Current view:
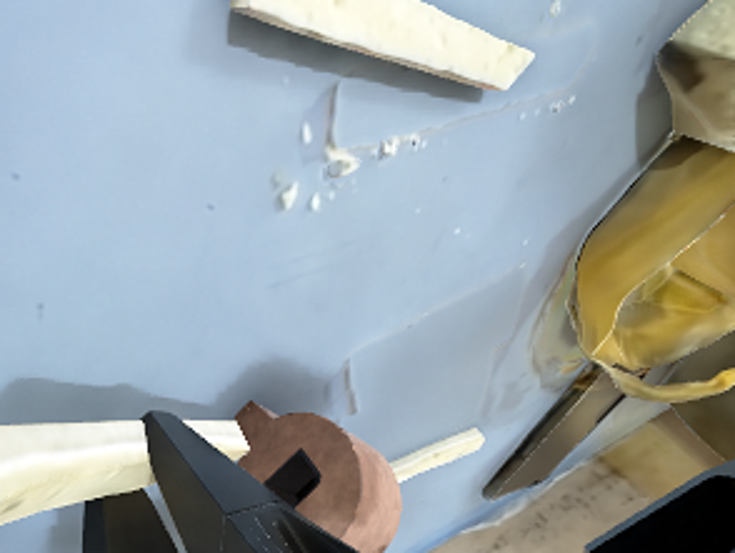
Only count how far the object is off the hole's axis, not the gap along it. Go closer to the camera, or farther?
Closer.
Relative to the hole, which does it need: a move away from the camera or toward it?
toward
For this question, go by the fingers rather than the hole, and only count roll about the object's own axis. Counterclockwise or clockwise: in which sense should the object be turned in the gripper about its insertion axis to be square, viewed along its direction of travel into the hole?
Counterclockwise
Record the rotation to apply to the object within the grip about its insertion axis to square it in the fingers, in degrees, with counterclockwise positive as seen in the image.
+7°
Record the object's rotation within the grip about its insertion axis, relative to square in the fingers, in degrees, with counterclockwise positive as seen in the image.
-7°
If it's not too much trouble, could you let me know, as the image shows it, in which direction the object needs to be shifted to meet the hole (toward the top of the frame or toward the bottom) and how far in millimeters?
Toward the bottom of the frame, 4 mm
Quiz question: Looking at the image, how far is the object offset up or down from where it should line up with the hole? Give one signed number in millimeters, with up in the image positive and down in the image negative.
+4 mm
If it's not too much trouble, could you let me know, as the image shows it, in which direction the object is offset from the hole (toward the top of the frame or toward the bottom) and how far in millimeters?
Toward the top of the frame, 4 mm
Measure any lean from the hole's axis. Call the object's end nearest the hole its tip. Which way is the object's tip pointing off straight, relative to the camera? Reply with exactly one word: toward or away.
away
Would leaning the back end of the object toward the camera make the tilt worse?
Yes
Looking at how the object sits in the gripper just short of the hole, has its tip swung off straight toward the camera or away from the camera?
Its tip has swung 17° away from the camera.
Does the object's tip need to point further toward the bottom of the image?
Yes
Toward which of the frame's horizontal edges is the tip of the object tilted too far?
Toward the top edge
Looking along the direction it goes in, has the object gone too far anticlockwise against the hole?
No
